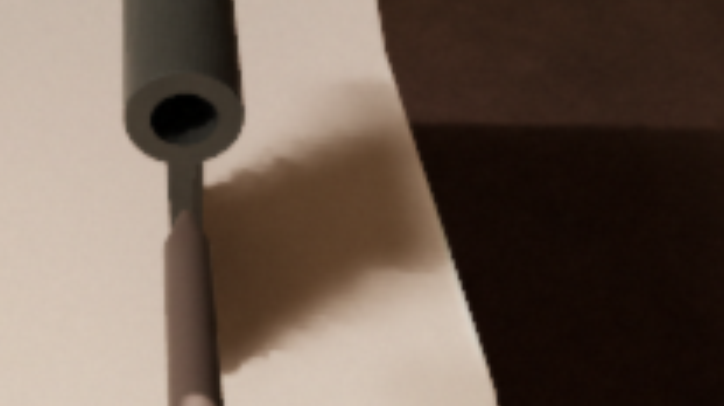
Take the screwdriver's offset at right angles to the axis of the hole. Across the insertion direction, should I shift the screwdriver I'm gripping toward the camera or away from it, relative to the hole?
I should shift it away from the camera.
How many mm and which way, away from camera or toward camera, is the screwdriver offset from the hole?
4 mm toward the camera.
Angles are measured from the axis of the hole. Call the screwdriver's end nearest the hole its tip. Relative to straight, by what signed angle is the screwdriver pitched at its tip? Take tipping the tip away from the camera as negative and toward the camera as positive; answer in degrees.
-8.3°
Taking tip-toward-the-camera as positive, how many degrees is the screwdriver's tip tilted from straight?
-8.3 degrees
